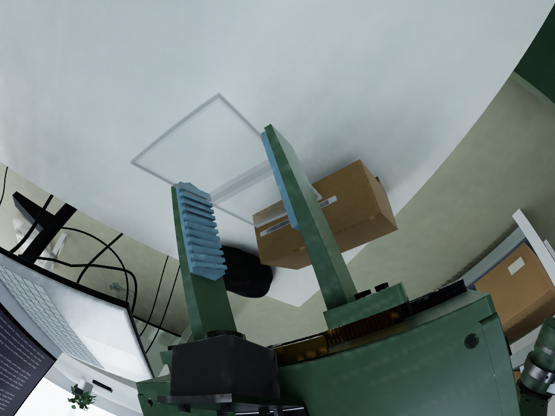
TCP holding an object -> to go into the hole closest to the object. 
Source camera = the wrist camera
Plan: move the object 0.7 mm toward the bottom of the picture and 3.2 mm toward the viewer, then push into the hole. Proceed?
Not yet. Tilt the object's back end 6° toward the bottom of the picture and 6° away from the viewer, pivoting on its leading end. Roll it 2° clockwise, as seen from its back end. Then make that move, and push it straight in.
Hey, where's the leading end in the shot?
(288, 213)
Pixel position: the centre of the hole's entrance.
(295, 217)
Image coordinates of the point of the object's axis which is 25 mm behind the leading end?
(270, 200)
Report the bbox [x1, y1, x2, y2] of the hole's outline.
[266, 201, 328, 232]
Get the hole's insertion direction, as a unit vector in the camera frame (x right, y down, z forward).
[0.58, 0.26, 0.77]
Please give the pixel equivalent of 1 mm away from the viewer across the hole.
1.2
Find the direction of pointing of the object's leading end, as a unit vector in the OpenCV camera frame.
[0.46, 0.32, 0.83]
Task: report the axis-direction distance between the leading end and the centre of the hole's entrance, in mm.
5.3 mm
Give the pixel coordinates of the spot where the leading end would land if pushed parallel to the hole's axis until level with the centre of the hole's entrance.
(292, 215)
